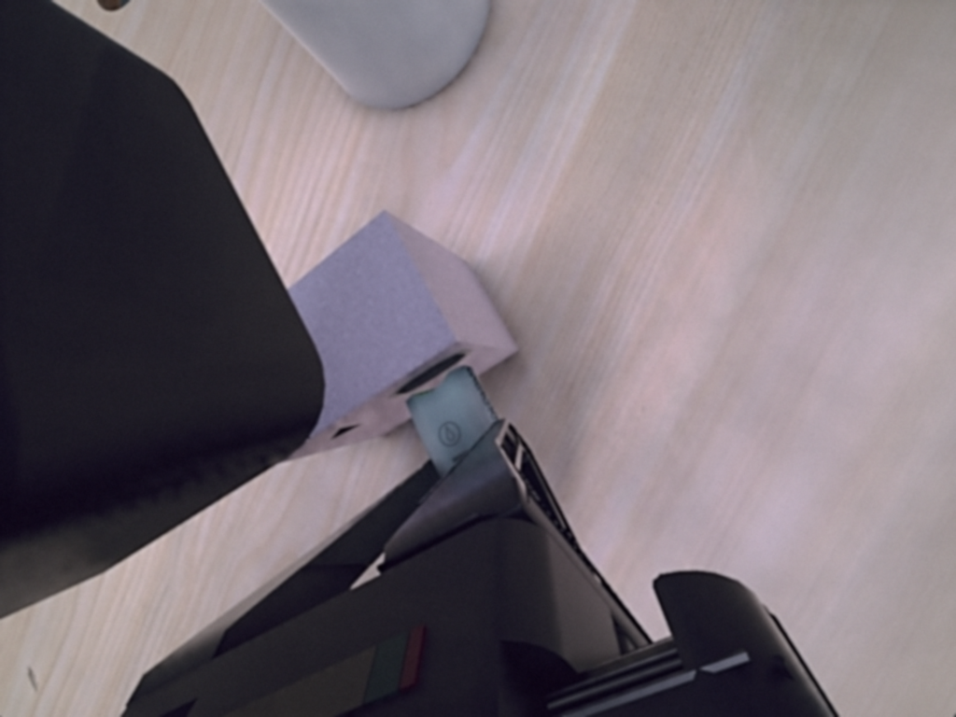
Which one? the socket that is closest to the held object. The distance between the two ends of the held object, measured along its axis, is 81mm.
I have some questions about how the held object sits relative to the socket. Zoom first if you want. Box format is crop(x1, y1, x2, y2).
crop(350, 310, 510, 470)
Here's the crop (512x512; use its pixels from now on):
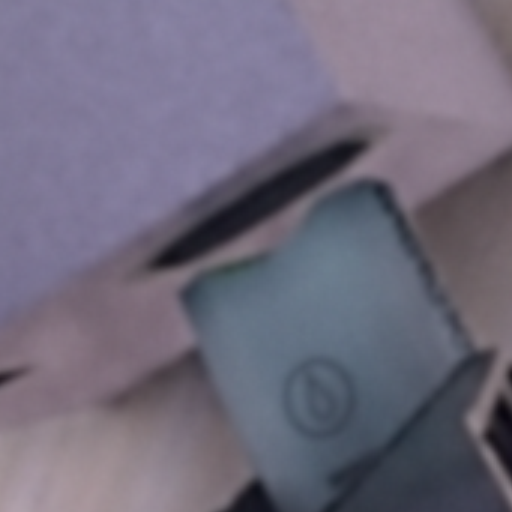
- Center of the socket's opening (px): (258, 207)
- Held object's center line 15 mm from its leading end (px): (347, 371)
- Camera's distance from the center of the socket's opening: 14.2 cm
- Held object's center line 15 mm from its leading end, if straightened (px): (353, 369)
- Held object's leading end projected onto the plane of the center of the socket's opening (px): (266, 206)

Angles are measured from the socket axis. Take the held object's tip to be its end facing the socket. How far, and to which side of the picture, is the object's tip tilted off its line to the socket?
2° to the right

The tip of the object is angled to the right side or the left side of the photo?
It is angled to the right side.

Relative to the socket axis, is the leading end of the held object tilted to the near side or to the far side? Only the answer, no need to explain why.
Far side

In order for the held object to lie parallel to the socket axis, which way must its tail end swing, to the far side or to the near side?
Far side
